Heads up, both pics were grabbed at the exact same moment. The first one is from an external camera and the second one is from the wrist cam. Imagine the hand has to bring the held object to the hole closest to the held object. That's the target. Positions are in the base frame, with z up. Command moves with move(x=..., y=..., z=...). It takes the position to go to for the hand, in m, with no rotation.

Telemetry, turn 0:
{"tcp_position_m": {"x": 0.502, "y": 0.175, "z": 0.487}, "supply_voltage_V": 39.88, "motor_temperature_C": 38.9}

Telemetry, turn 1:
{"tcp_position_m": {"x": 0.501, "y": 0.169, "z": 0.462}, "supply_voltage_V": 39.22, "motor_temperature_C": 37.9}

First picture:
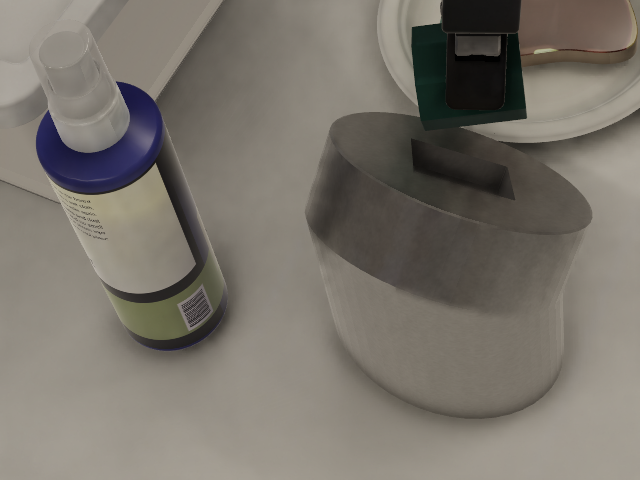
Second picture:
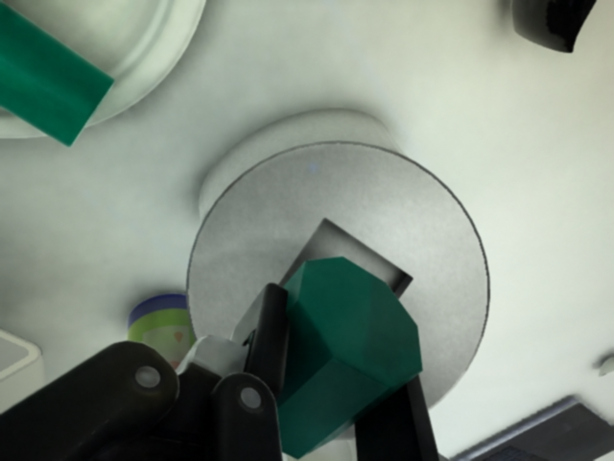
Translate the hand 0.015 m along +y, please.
move(x=0.501, y=0.184, z=0.462)
